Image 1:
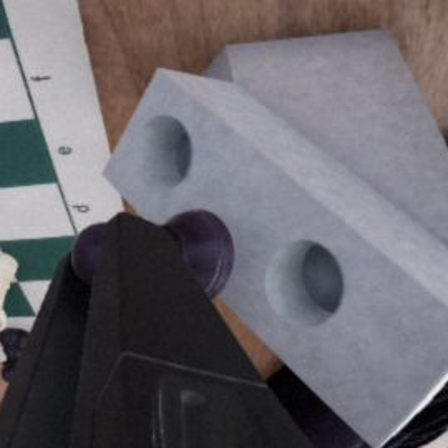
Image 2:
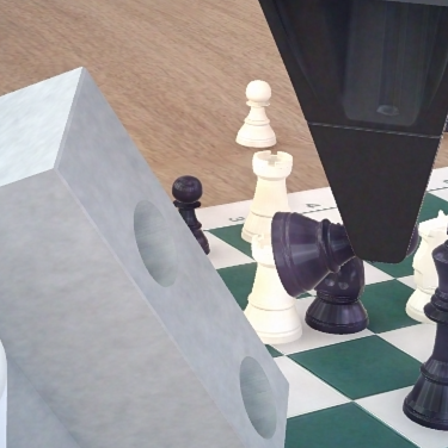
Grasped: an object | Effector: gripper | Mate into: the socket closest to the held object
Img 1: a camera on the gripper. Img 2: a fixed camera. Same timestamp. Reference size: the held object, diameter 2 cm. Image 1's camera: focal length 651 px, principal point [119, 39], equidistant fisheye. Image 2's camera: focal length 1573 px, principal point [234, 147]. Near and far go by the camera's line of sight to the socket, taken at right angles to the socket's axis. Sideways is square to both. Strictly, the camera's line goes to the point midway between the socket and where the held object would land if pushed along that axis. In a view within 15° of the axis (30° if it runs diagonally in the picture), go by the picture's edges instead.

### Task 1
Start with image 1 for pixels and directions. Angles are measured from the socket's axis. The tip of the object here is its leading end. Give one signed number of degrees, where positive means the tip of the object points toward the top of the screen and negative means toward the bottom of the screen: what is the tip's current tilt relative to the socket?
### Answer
-5
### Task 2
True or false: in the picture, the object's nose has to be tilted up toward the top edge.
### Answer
True
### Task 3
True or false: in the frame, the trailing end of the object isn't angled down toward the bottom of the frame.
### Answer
True
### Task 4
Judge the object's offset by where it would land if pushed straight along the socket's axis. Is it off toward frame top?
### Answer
Yes
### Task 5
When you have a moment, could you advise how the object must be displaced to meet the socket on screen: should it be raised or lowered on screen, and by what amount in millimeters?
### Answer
Lowered, 10.9 mm
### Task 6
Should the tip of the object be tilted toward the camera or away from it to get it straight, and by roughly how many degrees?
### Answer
Away from the camera, 2°
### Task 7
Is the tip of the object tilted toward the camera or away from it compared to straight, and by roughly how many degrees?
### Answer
Toward the camera, 2°
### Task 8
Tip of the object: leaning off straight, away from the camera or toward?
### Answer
Toward
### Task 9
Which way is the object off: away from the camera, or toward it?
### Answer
away
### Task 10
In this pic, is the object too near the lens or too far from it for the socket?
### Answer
Too far
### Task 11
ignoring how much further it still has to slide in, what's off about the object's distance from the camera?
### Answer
it's too far
